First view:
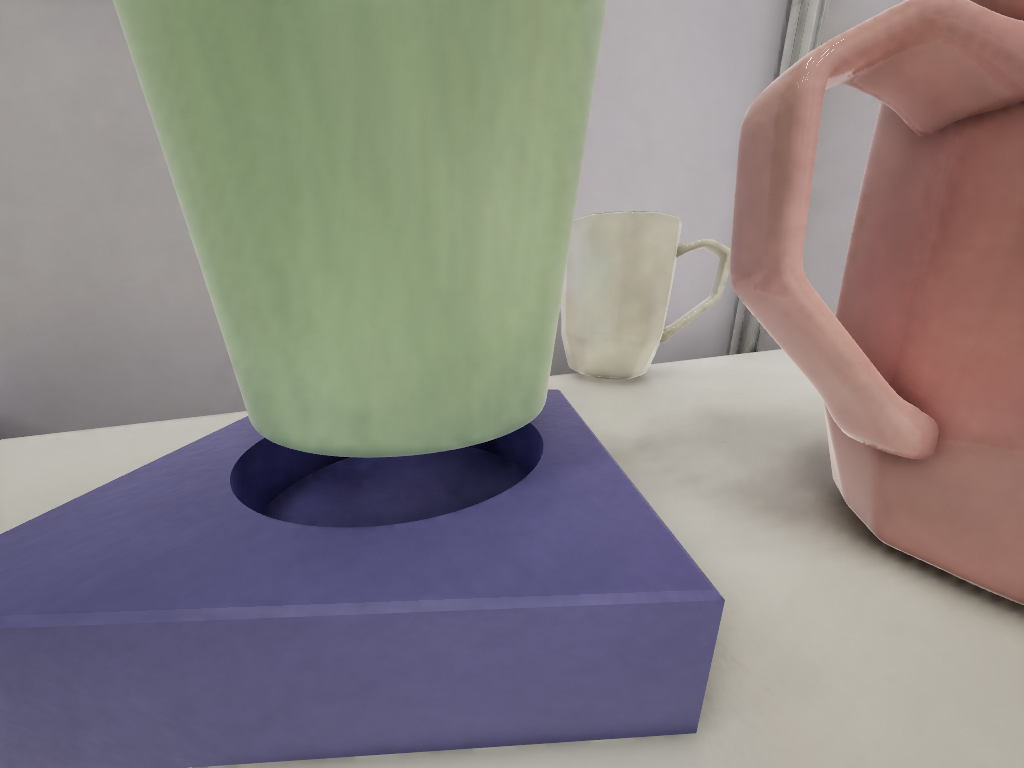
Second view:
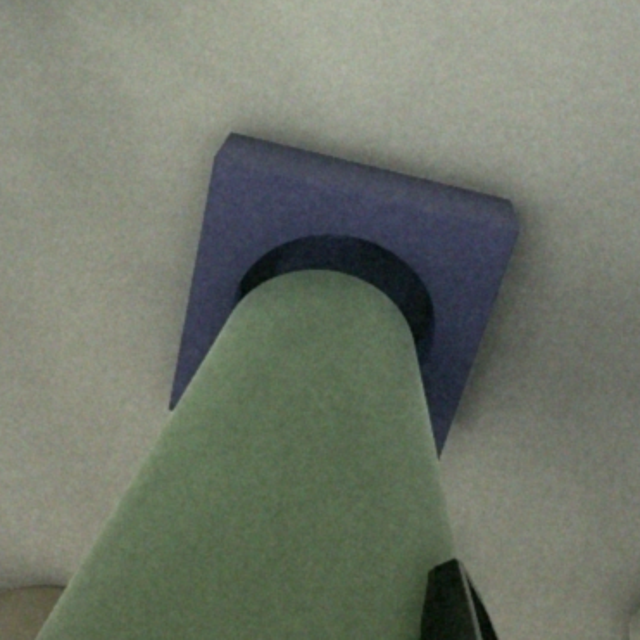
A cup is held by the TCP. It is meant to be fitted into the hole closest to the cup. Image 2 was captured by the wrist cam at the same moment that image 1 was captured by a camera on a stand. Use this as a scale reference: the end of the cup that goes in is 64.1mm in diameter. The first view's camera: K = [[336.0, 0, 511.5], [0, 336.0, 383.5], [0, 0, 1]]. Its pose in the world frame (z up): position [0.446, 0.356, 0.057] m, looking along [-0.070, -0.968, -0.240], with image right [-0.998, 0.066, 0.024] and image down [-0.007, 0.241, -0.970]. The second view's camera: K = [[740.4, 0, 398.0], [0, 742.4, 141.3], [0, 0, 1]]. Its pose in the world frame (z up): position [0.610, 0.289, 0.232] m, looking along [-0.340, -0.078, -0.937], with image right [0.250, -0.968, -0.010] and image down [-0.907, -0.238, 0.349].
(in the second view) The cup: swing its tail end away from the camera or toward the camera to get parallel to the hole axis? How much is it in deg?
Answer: 0°
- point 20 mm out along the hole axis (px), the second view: [326, 364]
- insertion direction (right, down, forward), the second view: [0.01, -0.35, 0.94]
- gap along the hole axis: 9.9 mm
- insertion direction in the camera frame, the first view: [-0.02, 0.97, 0.24]
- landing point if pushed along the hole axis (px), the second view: [322, 331]
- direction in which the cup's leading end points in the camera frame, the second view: [0.01, -0.35, 0.94]
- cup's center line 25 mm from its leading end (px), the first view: [409, 293]
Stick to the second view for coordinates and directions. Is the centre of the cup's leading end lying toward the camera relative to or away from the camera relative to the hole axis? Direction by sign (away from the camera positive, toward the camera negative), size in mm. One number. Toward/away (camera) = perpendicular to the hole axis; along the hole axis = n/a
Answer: +2.8
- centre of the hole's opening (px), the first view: [406, 438]
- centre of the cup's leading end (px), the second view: [319, 349]
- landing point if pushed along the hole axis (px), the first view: [416, 442]
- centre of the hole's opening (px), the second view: [333, 326]
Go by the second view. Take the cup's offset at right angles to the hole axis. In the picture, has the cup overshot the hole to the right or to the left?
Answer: It has overshot to the left.
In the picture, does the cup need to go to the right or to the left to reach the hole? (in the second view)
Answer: It needs to go to the right.
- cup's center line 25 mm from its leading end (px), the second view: [310, 403]
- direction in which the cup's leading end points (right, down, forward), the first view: [-0.02, 0.97, 0.24]
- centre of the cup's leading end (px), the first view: [414, 403]
